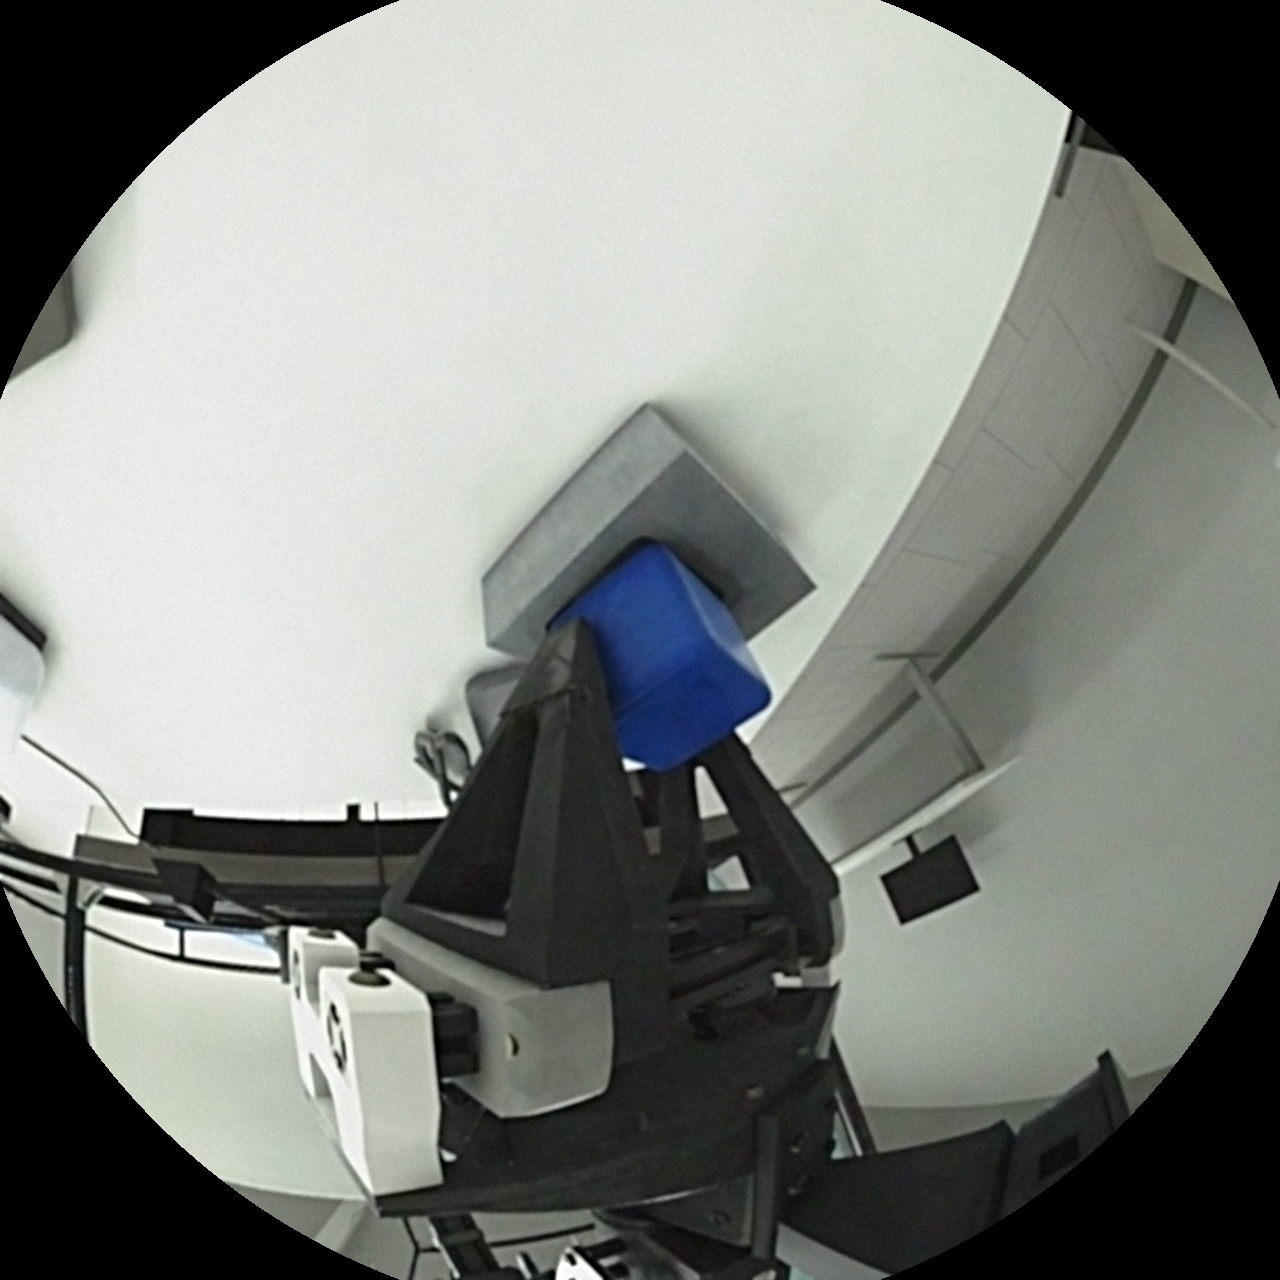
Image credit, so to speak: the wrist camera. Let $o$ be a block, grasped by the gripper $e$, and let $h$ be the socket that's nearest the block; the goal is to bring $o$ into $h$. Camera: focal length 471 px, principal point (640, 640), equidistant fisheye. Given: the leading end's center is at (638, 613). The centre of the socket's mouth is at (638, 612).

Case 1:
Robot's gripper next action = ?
Twist the block 6 degrees counterclockwise, as seen from its tail end. Then guide it straight in.
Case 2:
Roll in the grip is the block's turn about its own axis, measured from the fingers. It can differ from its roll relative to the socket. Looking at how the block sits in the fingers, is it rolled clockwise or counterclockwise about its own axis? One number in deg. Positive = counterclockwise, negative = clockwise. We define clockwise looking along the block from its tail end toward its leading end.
-6
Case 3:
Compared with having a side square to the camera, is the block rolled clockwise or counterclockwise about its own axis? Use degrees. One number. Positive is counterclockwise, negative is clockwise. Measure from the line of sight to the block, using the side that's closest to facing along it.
23
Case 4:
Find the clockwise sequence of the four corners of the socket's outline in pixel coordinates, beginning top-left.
(538, 630), (642, 530), (729, 595), (635, 671)
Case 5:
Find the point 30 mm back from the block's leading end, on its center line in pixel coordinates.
(670, 695)
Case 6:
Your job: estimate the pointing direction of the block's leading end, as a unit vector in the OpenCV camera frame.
[-0.27, -0.73, 0.63]
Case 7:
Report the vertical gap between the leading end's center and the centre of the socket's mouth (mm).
1 mm
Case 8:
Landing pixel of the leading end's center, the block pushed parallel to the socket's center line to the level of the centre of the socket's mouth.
(638, 611)
